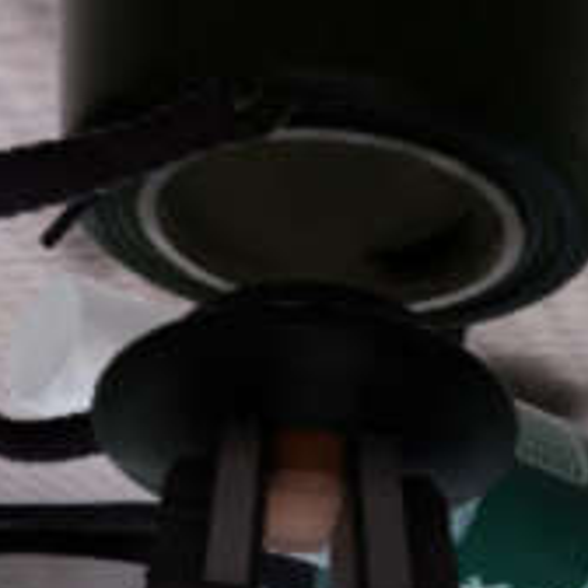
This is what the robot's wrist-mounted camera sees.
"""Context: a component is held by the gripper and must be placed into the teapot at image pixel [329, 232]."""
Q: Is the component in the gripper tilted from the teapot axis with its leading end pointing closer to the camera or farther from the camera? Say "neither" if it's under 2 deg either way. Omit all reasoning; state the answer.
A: farther
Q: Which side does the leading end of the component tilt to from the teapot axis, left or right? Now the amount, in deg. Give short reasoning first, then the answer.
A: Leading end at x=308, y=362
20 mm back along its center line: x=301, y=480
If it were straight, that would be at x=294, y=490
The difference has a component of 5.6 px right
At about 7.04 px/mm, that's 5.6 / 7.04 = 0.8 mm
Its rear end leans asin(0.8 / 20) = 2° that way, so its leading end points left
Answer: 2 deg left
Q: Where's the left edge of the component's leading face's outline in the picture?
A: x=166, y=351
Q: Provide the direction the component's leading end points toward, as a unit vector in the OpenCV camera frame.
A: [0.06, -0.85, 0.53]
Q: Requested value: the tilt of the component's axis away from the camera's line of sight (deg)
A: 57
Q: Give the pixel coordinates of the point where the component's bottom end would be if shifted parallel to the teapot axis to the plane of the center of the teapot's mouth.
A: x=322, y=232
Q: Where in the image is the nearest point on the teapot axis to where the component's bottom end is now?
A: x=315, y=363
